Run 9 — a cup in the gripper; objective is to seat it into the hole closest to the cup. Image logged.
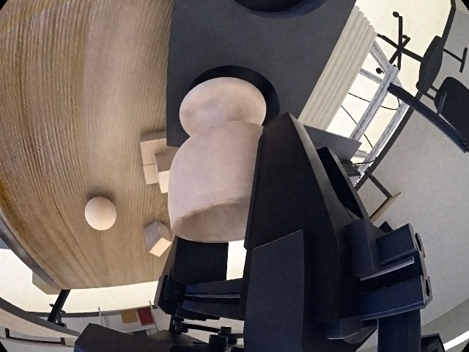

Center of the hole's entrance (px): [231, 110]
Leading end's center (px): [223, 112]
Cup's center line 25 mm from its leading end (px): [229, 151]
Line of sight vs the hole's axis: 33 degrees
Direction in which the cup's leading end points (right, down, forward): [-0.14, -0.85, 0.51]
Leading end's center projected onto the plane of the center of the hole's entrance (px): [224, 104]
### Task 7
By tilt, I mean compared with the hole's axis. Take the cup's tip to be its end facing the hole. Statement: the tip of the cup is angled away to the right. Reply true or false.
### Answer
false
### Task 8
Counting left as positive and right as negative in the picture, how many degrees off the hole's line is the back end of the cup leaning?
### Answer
-11°
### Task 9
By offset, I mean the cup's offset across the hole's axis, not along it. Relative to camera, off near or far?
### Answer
Near
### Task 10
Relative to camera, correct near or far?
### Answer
Far
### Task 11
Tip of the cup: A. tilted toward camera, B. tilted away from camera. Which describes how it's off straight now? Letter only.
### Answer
A
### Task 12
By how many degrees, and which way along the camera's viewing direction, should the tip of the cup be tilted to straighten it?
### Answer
6° away from the camera
